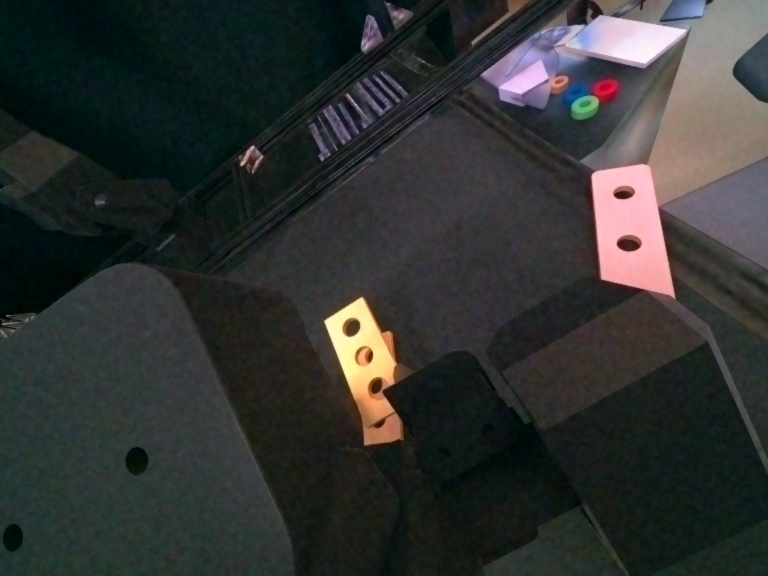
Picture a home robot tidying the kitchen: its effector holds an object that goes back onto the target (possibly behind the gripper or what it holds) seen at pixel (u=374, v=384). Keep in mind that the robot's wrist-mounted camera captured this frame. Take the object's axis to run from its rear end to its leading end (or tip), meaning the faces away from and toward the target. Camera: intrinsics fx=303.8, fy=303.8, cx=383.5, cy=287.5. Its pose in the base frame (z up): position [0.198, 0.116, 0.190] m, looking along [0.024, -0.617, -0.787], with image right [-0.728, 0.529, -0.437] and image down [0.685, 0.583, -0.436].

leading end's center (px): (366, 357)
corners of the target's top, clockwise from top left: (353, 340), (390, 330), (401, 440), (357, 447)
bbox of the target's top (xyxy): [353, 330, 401, 447]
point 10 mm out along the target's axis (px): (367, 381)
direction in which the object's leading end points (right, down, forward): [0.35, 0.41, 0.84]
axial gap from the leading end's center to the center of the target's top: 30.4 mm
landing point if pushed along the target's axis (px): (388, 369)
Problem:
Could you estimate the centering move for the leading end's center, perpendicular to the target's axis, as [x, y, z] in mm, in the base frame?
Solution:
[13.6, 1.2, 0.0]
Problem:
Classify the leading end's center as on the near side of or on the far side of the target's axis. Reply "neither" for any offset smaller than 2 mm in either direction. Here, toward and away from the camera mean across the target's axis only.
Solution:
near side
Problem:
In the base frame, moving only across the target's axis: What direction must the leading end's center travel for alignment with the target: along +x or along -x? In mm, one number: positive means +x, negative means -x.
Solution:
13.6
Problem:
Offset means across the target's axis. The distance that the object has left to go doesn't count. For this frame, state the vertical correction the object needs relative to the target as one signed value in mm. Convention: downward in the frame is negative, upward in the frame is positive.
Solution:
-12.7 mm
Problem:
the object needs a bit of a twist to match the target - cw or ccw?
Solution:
cw
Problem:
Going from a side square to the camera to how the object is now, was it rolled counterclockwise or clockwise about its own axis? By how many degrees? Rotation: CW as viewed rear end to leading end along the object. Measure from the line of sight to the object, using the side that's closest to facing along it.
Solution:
34° clockwise
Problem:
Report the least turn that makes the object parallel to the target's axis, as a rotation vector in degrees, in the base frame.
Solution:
[6, 3, 0]
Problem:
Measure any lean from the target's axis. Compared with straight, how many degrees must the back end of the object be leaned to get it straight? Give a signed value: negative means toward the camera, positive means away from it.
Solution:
+6°
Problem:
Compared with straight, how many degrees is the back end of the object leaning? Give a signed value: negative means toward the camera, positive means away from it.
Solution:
-6°
